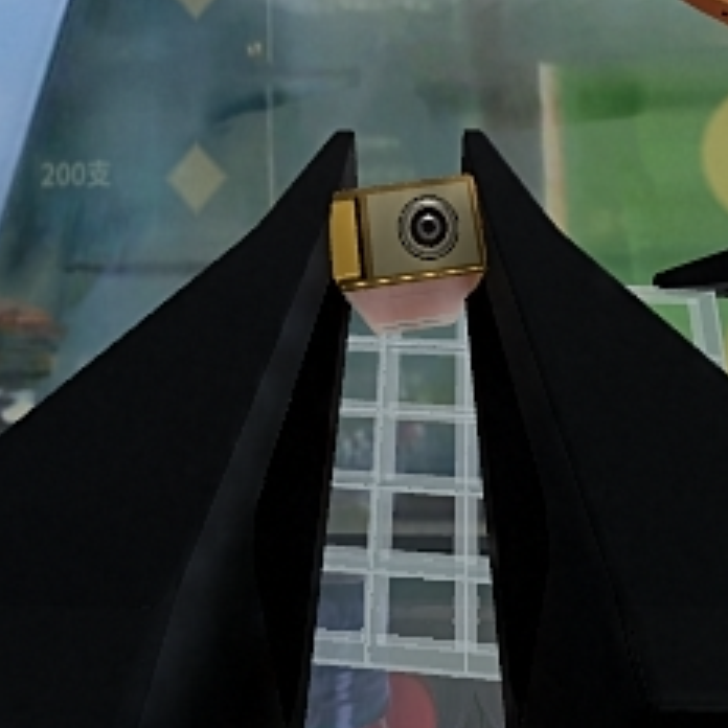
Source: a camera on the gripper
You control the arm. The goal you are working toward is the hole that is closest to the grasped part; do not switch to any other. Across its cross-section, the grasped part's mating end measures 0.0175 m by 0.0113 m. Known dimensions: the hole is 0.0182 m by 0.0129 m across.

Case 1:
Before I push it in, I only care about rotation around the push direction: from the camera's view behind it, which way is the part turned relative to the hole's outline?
Counterclockwise
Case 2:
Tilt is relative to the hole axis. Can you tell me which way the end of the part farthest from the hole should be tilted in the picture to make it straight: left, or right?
Left
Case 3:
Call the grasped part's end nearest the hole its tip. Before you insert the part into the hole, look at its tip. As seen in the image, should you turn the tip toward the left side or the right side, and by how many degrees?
The right side, 4 degrees
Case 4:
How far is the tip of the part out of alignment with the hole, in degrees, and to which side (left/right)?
4 degrees, left
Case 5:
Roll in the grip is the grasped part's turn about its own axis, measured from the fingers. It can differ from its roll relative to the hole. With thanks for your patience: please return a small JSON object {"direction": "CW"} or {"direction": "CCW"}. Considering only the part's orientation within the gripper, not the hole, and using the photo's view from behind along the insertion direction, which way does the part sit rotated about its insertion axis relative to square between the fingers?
{"direction": "CCW"}
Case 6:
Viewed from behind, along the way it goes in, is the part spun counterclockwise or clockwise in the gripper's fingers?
counterclockwise
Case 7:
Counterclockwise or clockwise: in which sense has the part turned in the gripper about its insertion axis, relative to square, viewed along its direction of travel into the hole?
Counterclockwise
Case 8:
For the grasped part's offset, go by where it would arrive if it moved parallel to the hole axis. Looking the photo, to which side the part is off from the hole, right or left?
Left
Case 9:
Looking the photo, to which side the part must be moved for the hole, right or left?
Right
